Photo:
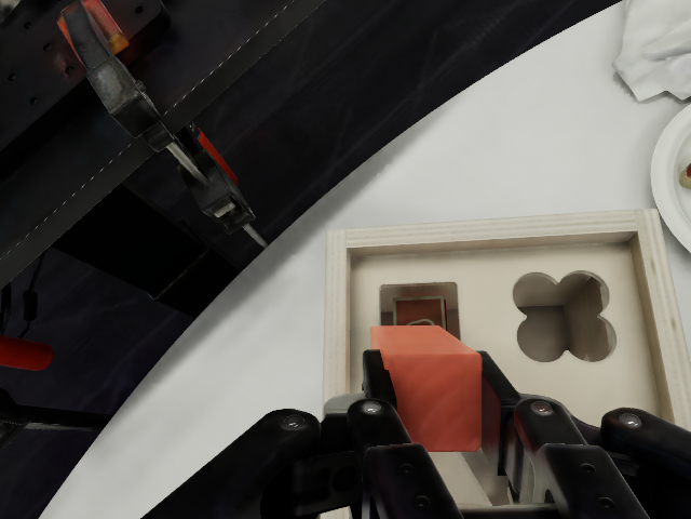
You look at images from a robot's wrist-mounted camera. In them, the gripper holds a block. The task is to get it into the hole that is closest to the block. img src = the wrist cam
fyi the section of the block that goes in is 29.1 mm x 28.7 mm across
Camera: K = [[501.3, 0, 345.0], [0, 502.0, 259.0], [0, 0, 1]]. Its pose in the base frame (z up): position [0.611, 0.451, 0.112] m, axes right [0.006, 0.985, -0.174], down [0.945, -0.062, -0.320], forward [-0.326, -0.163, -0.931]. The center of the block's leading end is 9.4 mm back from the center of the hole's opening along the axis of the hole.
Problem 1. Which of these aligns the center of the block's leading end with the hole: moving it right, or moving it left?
Right
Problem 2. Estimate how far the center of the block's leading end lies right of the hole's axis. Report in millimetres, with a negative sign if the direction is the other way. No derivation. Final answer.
-6.0
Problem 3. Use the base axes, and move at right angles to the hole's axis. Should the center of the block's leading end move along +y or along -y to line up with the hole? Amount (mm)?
6.1 mm +y
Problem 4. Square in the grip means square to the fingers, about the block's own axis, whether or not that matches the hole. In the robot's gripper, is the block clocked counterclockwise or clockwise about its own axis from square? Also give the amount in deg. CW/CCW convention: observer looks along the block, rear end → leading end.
1° counterclockwise
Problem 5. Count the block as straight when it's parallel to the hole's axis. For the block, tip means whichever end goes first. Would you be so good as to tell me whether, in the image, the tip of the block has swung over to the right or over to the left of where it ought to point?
It has swung 10° over to the left.
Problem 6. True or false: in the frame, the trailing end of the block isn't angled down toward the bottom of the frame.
False
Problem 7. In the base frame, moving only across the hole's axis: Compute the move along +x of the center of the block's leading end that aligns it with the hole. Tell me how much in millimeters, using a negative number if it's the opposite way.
-17.8
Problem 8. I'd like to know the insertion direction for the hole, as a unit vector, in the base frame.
[0.00, 0.00, -1.00]
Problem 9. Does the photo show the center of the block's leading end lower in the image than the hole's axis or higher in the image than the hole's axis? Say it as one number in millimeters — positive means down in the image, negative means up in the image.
17.8
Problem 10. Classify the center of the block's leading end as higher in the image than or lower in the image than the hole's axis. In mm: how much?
17.8 mm lower
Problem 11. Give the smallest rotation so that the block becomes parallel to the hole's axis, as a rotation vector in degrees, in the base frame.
[11, -20, 0]
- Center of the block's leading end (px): (405, 360)
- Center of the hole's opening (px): (419, 321)
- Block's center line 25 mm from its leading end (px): (415, 374)
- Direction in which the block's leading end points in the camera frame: [-0.02, -0.01, 1.00]
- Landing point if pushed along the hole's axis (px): (406, 363)
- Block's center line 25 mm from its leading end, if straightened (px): (401, 351)
